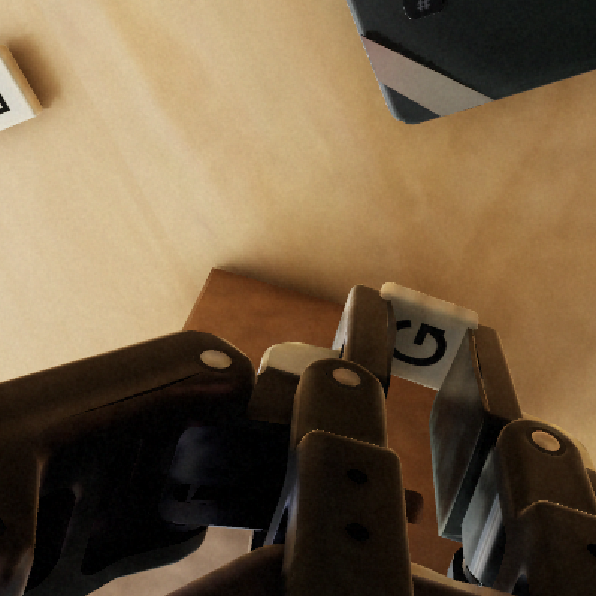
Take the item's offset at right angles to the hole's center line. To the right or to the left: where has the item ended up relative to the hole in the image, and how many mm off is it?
To the left, 1.8 mm
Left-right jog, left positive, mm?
-1.8 mm
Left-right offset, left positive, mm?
1.8 mm
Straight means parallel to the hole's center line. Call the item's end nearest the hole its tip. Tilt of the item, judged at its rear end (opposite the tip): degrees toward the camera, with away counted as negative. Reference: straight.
6°
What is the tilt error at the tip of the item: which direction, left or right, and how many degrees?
Left, 4°
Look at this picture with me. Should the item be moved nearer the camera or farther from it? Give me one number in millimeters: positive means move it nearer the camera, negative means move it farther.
+5.6 mm
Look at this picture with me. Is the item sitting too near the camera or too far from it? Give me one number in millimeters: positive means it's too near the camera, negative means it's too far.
-5.6 mm
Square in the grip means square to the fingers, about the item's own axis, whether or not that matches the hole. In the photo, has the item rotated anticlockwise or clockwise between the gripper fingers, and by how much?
It has rotated 2° clockwise between the fingers.
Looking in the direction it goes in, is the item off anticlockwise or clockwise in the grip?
clockwise
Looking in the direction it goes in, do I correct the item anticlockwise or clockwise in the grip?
anticlockwise
